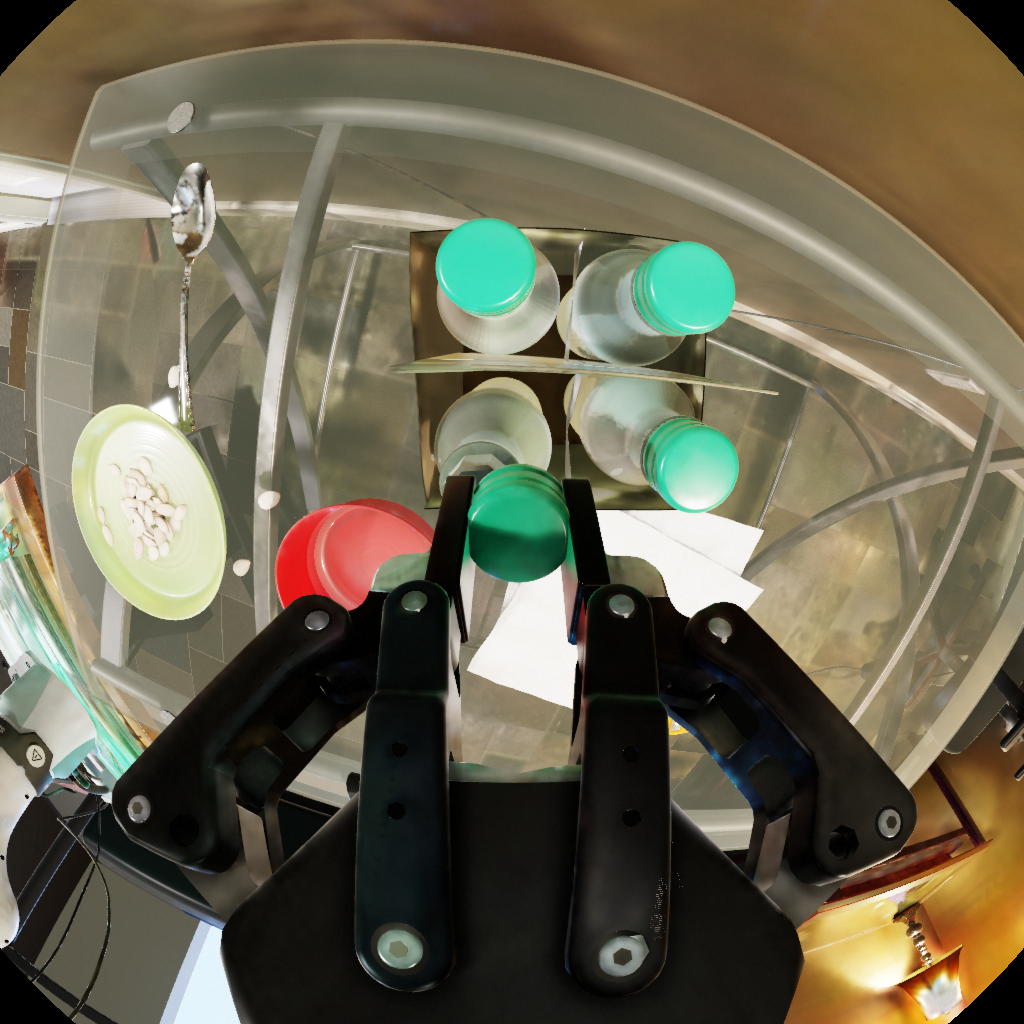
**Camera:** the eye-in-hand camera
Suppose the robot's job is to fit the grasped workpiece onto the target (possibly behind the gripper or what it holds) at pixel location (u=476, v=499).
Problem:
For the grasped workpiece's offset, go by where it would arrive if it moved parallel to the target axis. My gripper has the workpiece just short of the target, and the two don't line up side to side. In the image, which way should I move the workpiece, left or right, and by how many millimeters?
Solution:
Left, 11.7 mm
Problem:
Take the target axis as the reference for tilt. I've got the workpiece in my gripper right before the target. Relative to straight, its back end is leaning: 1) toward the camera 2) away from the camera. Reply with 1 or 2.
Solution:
2
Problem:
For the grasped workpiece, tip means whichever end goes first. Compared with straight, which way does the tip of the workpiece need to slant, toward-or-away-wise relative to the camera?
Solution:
Away from the camera
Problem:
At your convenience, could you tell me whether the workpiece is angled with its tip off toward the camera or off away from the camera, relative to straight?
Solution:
Toward
